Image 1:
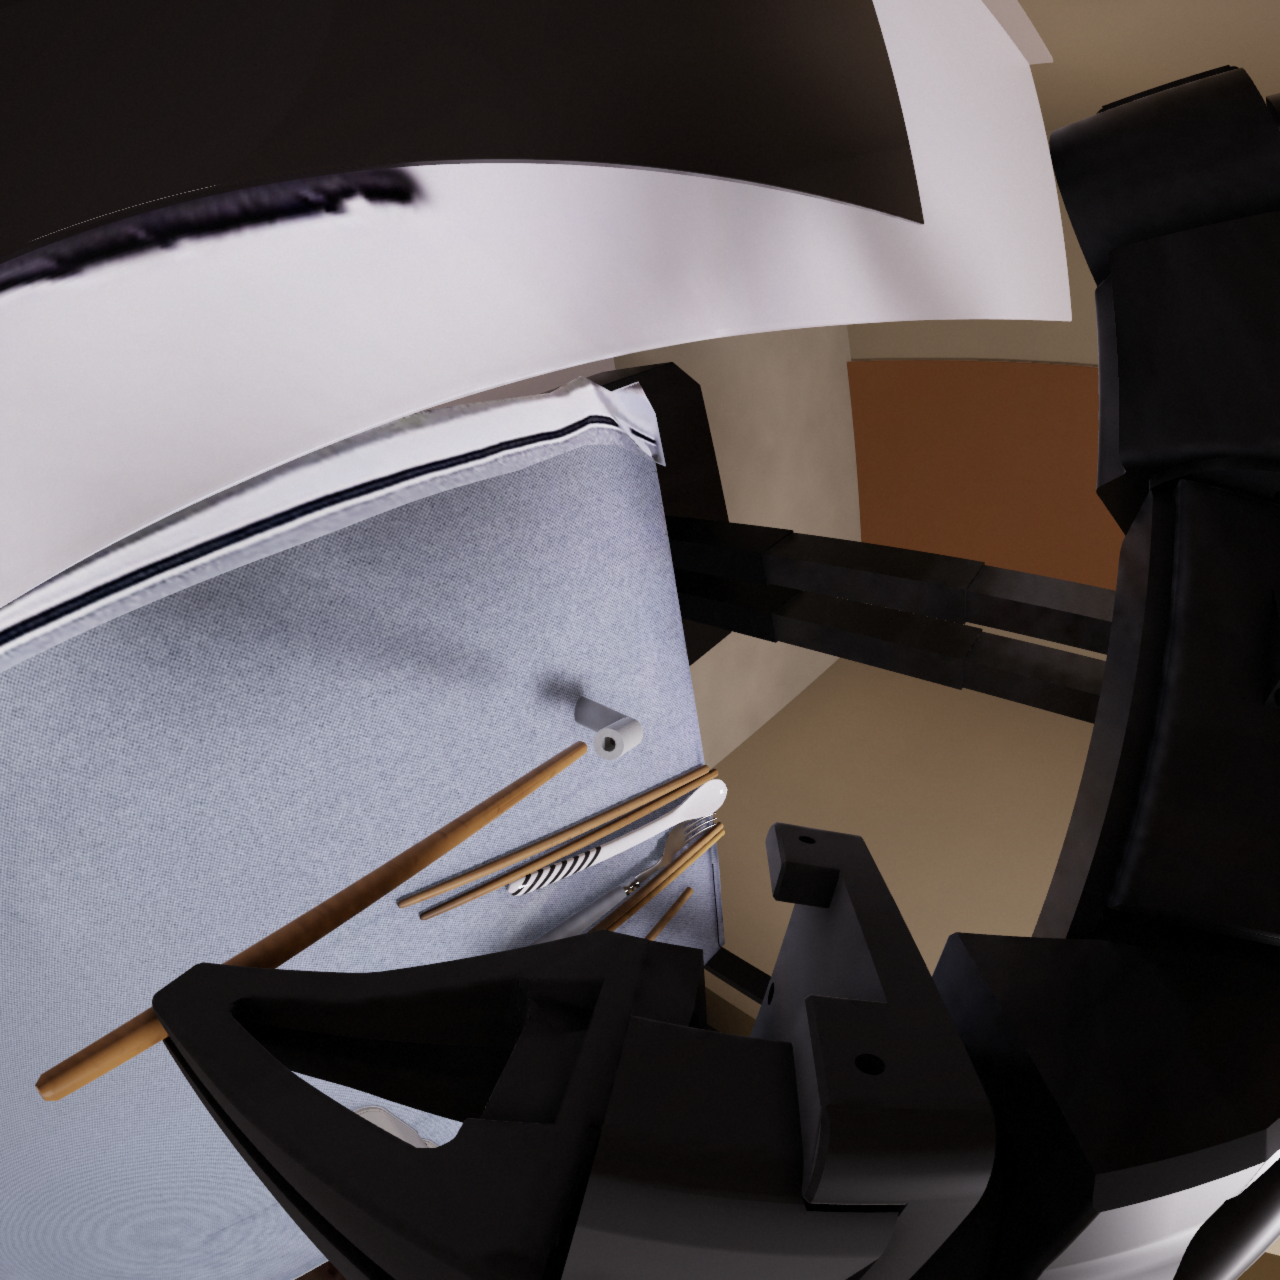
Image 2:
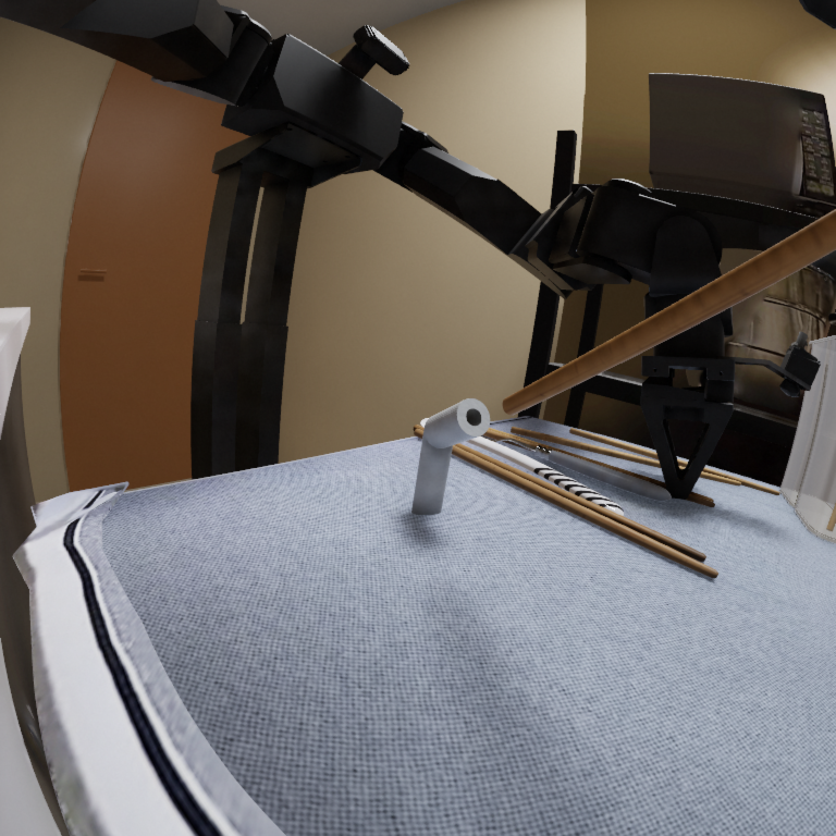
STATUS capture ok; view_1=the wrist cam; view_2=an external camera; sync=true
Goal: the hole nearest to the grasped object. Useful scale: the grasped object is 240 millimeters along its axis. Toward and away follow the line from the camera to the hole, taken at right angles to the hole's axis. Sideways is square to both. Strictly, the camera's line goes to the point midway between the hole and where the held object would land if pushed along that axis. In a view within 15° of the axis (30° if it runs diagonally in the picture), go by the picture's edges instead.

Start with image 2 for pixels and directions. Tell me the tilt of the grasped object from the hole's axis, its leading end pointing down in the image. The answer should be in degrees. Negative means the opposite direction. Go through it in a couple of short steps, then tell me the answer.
Leading end at [508, 406]
50 mm back along its center line: [620, 348]
If it were straight, that would be at [622, 359]
The difference has a component of 10.9 px up in the image
At about 3.96 px/mm, that's 10.9 / 3.96 = 2.8 mm
Its rear end leans asin(2.8 / 50) = 3° that way, so its leading end points down in the image
=> +3
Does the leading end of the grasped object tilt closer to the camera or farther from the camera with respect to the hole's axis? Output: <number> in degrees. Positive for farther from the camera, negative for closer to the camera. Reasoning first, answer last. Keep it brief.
If it were straight, the grasped object would be seen about 40° from end-on
It's seen about 41° from end-on
Its rear end leans 41 - 40 = 1° farther from the camera, so its leading end points closer to the camera
=> -1
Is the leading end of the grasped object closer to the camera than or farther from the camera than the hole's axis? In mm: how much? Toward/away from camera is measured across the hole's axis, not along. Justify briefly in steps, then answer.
Image 2: leading end at [508, 406], hole at [473, 417]
Image 1: leading end at [581, 747], hole at [608, 744]
Let g be the gap along the axis, d the offset away from image 2's camera, and s the offset downward in image 2
s ≈ 1.4 mm
In image 2 it looks 12.4 mm out along the axis: 0.57 g + 0.82 d - 0.01 s = 12.4
In image 1 it looks -4.9 mm across the axis (down is positive): 0.92 d - 0.39 s = -4.9
Solving: g = 28.6 mm, d = -4.7 mm
=> closer, 4.7 mm
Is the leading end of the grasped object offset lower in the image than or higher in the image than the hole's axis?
lower
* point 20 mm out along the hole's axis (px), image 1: [593, 753]
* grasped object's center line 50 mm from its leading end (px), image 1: [535, 778]
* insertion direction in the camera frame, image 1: [0.30, -0.05, 0.95]
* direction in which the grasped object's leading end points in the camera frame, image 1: [0.25, -0.07, 0.97]
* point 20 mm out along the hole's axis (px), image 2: [502, 405]
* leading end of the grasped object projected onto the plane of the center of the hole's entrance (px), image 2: [466, 424]
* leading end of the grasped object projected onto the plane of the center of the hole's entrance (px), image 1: [604, 735]
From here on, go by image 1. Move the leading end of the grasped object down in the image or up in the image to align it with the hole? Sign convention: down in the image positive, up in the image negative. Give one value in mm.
+4.9
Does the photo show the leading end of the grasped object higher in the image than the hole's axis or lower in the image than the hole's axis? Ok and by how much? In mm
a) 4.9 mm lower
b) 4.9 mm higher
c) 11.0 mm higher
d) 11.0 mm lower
b
